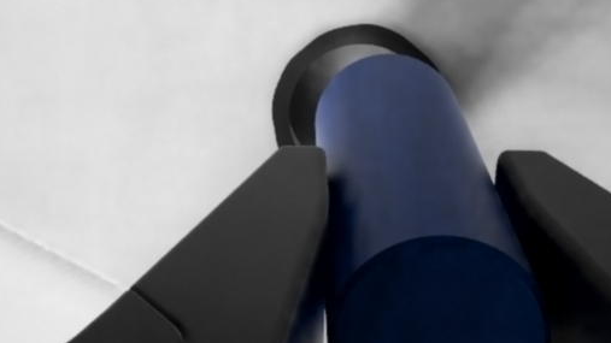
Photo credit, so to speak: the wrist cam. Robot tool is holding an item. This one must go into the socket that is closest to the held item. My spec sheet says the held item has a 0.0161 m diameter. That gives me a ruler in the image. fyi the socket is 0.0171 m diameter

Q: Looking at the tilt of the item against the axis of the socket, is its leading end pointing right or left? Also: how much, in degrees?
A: right, 1°
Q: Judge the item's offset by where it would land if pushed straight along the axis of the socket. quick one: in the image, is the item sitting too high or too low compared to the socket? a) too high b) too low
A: a
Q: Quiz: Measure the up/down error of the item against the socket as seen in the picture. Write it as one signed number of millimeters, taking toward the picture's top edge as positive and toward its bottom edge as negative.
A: +0.8 mm
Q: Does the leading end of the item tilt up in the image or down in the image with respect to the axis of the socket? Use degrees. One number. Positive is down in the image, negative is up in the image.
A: -8
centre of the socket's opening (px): [360, 115]
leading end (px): [387, 122]
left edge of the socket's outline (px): [288, 115]
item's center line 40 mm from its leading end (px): [425, 282]
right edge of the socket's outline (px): [432, 115]
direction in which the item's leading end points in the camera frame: [0.01, -0.24, 0.97]
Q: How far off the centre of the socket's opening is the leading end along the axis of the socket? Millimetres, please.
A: Can't tell exactly from nearly end-on: roughly 4 to 19 mm. A look from the side would help.
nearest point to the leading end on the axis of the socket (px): [366, 129]
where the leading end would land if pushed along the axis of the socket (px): [380, 108]
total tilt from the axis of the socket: 8°
